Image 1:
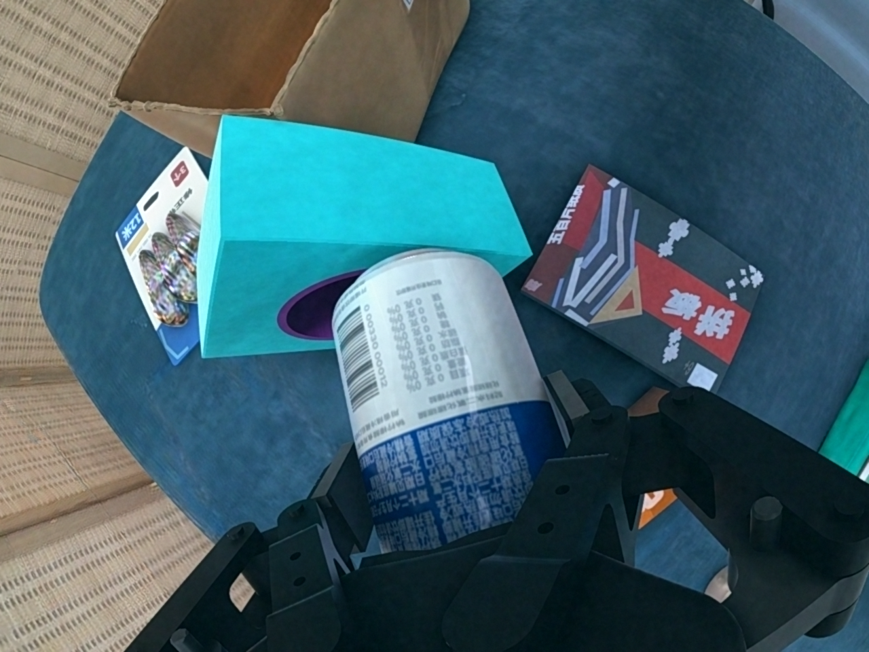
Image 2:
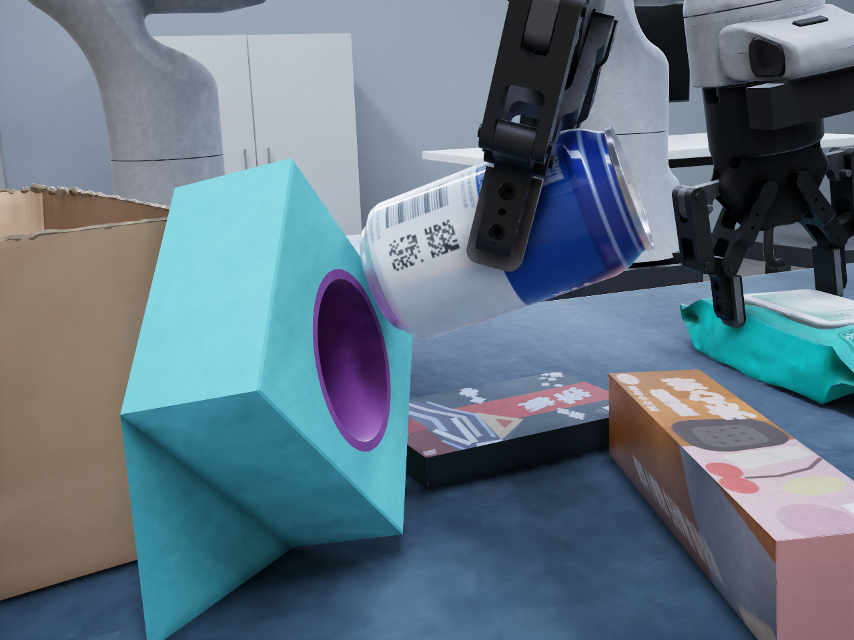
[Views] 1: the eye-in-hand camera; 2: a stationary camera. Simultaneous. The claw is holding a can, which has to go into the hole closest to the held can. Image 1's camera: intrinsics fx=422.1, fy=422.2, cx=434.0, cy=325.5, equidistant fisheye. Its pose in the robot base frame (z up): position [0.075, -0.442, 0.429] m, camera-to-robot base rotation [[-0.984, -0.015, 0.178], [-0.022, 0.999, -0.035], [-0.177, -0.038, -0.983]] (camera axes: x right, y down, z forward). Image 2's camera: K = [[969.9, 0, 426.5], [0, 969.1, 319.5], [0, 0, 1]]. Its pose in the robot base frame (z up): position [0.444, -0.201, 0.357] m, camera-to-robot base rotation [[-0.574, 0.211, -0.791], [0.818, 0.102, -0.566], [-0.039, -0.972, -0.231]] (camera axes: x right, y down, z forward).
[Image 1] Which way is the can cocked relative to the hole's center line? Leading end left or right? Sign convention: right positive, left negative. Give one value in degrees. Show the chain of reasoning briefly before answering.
Leading end at (412, 288)
50 mm back along its center line: (450, 415)
If it were straight, that would be at (449, 419)
The difference has a component of 0.4 px left
At about 2.98 px/mm, that's 0.4 / 2.98 = 0.1 mm
Its tail end leans asin(0.1 / 50) = 0° that way
Answer: 0

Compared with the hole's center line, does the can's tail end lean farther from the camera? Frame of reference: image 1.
no

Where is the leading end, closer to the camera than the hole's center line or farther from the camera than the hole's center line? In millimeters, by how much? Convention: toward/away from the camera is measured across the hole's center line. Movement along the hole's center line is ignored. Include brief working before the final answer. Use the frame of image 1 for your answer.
Image 1: leading end at (412, 288), hole at (361, 309)
Image 2: leading end at (385, 278), hole at (354, 359)
Let g be the gap along the axis, d the offset away from image 1's camera, and s the offset to the right in image 1
s ≈ 22.6 mm
In image 1 it looks -3.3 mm out along the axis: 0.93 g + 0.37 d - 0.02 s = -3.3
In image 2 it looks -33.0 mm across the axis (down is positive): 1.0 d + 0.06 s = -33.0
Solving: g = 10.6 mm, d = -34.4 mm
Answer: closer, 34.4 mm

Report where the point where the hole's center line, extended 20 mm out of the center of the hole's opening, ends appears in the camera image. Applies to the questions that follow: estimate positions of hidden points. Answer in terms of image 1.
(371, 350)

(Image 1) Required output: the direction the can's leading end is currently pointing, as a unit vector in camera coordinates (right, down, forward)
[-0.26, -0.87, 0.42]

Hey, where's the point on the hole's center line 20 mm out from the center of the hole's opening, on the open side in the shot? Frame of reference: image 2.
(398, 351)

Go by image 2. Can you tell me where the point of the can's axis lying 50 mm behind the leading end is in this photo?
(489, 240)

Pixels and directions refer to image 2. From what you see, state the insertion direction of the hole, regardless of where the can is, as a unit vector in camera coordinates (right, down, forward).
[-0.93, 0.18, 0.31]

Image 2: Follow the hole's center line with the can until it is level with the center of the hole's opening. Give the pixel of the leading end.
(362, 283)

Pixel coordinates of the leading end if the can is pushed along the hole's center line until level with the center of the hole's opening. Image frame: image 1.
(406, 263)

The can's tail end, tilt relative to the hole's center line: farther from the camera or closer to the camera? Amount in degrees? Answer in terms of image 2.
farther, 1°
